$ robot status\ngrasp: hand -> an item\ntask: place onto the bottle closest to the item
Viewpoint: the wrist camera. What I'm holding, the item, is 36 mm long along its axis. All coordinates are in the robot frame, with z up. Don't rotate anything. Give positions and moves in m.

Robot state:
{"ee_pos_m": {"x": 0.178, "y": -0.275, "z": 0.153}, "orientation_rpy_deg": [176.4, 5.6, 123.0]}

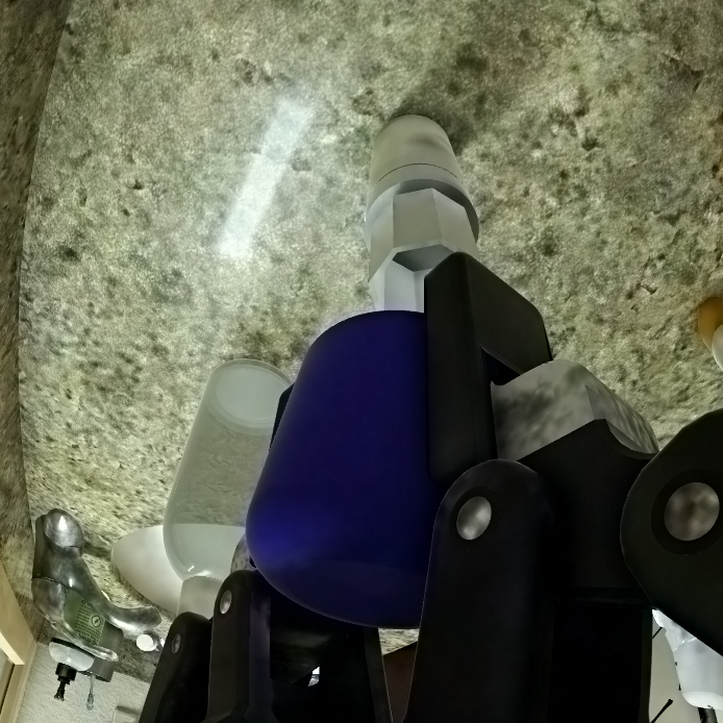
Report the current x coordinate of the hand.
0.178 m

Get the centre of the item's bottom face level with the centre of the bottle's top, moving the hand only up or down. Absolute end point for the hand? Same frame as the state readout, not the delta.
{"x": 0.178, "y": -0.275, "z": 0.108}

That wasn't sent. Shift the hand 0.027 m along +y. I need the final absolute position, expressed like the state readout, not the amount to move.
{"x": 0.178, "y": -0.248, "z": 0.153}
